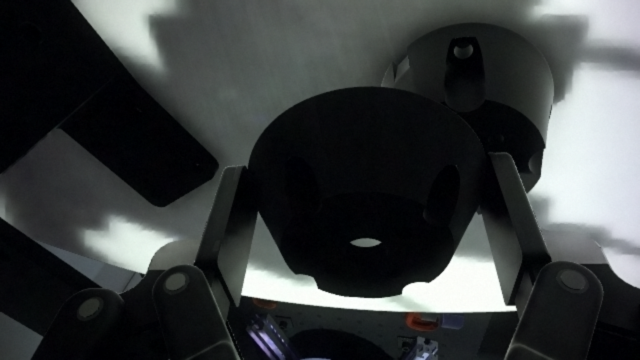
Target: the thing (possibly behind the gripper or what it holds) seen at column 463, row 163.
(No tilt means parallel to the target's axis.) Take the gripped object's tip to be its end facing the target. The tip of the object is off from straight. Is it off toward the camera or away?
toward
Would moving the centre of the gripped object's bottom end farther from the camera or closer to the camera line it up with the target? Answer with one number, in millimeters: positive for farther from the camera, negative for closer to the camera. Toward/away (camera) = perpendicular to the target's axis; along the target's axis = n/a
-1
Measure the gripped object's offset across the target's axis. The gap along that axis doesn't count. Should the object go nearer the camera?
Yes
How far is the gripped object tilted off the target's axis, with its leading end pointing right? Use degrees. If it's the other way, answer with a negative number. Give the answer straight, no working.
-9
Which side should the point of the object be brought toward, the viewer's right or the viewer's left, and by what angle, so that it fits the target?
The viewer's right, 9°
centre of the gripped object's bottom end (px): (364, 189)
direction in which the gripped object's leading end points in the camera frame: [0.06, -0.69, 0.72]
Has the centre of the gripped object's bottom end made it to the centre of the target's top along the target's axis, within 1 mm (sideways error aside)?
no
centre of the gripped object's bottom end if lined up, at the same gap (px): (464, 195)
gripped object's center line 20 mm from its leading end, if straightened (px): (354, 237)
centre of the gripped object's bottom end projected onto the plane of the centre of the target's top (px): (371, 159)
